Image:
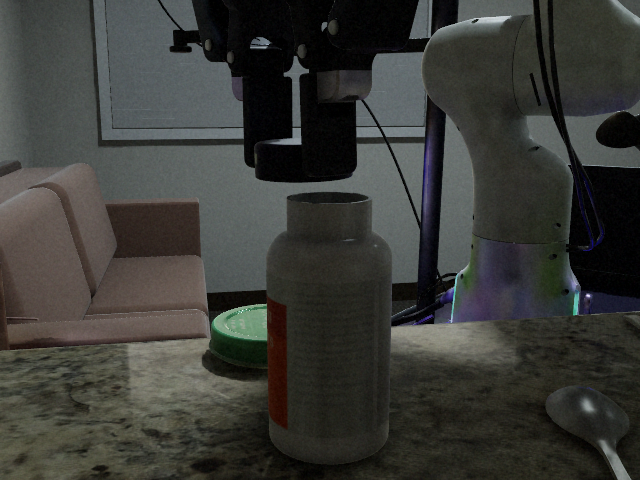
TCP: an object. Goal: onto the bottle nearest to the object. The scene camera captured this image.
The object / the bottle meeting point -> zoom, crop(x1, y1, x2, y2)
crop(210, 70, 450, 310)
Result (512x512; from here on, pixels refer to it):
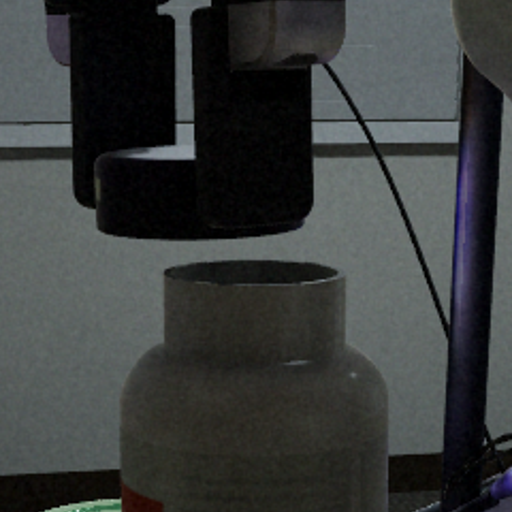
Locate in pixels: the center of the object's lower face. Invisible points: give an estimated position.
[200, 227]
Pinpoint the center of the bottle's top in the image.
[254, 272]
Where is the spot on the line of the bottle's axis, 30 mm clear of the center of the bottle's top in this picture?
[255, 107]
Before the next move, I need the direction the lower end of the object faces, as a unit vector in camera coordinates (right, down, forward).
[0.02, 0.98, 0.21]
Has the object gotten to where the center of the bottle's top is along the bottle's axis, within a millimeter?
No
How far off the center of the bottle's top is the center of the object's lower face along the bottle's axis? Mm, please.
7.0 mm
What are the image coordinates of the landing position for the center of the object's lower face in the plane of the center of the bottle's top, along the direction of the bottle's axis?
[200, 262]
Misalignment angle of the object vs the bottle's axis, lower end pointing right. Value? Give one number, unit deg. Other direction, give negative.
1
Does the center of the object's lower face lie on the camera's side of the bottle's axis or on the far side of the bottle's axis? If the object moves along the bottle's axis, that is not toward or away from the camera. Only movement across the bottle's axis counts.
Far side
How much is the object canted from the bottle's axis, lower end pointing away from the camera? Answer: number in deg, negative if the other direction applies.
1
